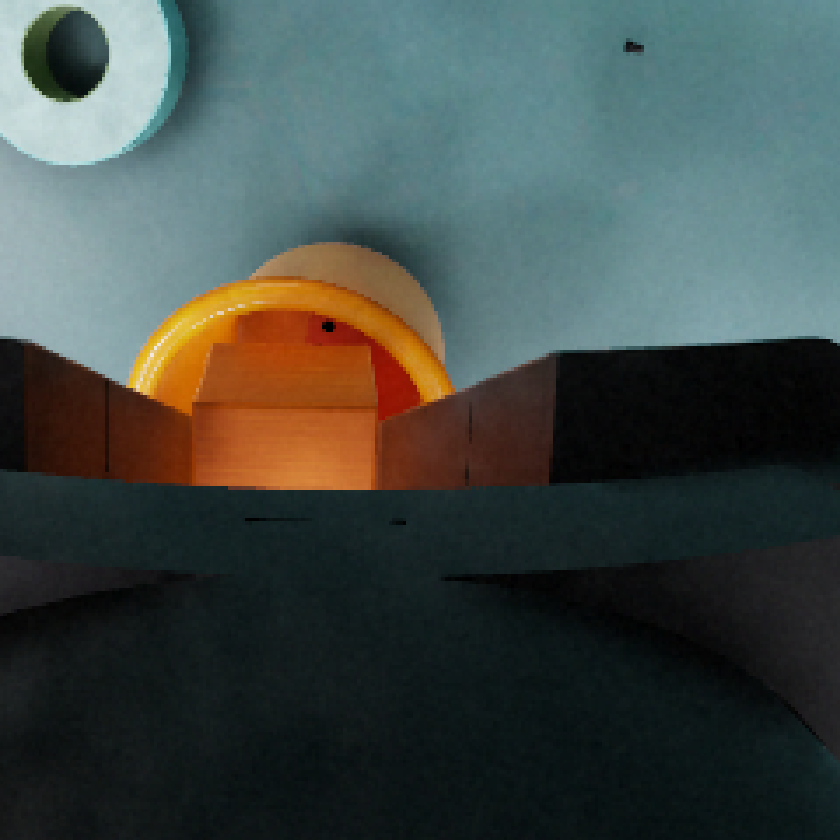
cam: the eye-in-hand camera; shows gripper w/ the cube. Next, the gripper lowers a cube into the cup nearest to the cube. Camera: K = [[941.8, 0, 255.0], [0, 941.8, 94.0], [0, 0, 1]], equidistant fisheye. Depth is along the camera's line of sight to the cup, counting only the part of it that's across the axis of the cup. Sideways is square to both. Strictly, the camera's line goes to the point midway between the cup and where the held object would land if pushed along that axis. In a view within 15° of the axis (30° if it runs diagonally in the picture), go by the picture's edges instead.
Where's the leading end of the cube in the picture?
(288, 413)

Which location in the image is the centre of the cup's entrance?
(286, 449)

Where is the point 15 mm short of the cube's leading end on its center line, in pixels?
(286, 454)

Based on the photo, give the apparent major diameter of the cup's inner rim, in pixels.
296

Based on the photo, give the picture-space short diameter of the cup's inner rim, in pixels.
260

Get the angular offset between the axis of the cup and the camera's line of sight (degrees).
27

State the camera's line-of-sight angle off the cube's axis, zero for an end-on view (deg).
24

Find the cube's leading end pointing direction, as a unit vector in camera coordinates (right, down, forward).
[0.06, -0.09, 0.99]

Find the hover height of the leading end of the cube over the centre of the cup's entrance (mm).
2.4

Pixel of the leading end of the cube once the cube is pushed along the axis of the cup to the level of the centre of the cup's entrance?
(291, 408)

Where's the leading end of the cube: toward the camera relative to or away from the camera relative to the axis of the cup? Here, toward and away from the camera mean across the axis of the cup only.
toward

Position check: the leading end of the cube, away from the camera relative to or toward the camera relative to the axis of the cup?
toward

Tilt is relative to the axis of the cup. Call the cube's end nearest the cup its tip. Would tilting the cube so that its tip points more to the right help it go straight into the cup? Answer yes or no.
yes
